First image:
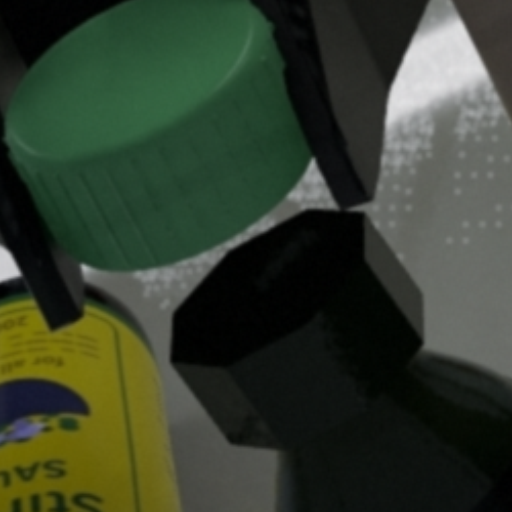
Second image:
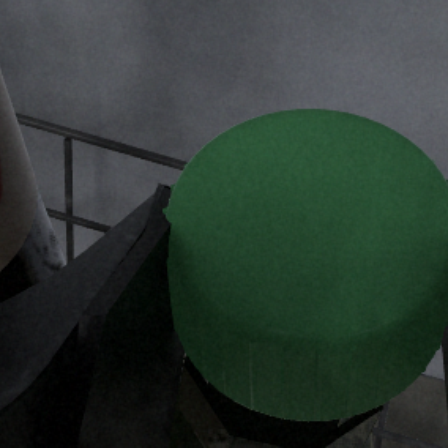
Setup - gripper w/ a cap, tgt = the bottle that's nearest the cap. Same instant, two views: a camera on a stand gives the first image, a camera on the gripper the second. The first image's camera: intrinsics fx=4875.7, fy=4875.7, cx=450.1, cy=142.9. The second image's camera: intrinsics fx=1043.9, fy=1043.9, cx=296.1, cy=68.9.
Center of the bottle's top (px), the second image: [291, 348]
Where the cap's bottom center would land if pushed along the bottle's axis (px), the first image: [263, 283]
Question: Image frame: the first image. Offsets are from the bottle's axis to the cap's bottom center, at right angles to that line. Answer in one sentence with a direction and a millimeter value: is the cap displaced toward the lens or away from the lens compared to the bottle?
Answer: It is displaced 0.9 mm away from the lens.
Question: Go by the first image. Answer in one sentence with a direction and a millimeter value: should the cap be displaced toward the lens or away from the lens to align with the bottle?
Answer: It should be displaced 0.9 mm toward the lens.
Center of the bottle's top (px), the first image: [265, 286]
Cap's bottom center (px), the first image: [189, 178]
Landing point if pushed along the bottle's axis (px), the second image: [292, 353]
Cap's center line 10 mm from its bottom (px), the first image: [156, 117]
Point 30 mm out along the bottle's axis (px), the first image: [140, 110]
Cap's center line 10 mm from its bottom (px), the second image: [311, 249]
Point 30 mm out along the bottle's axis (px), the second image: [322, 241]
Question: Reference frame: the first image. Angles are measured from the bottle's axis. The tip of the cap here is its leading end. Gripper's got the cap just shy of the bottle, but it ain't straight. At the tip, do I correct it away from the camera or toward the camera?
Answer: Toward
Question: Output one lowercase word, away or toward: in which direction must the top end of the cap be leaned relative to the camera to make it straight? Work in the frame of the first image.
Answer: away
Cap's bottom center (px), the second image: [309, 294]
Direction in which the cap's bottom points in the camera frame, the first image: [0.38, 0.76, 0.52]
